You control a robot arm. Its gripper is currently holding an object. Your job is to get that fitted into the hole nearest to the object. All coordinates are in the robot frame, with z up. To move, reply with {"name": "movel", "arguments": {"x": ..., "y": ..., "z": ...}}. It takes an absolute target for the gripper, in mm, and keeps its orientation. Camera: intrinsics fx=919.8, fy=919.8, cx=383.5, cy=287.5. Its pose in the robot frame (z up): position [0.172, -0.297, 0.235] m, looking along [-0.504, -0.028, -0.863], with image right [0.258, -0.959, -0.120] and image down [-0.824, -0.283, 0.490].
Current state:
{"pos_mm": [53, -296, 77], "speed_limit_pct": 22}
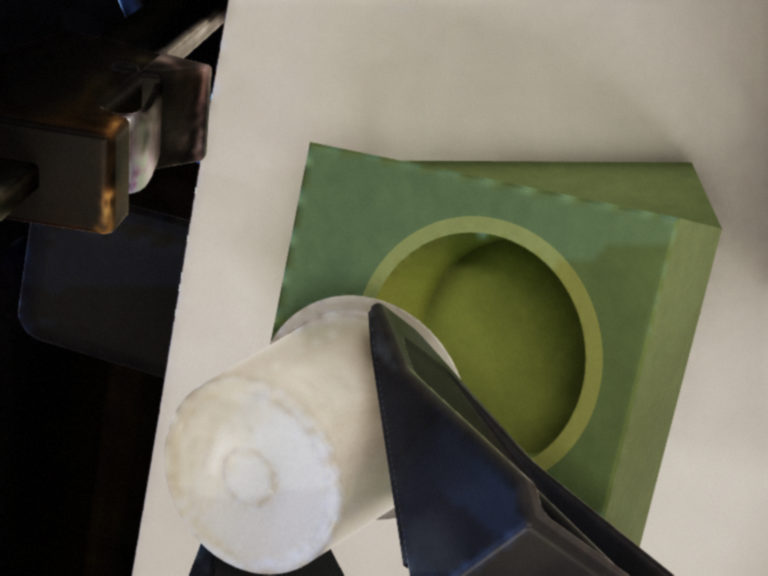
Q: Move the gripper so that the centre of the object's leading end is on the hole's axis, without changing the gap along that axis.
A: {"name": "movel", "arguments": {"x": 74, "y": -311, "z": 79}}
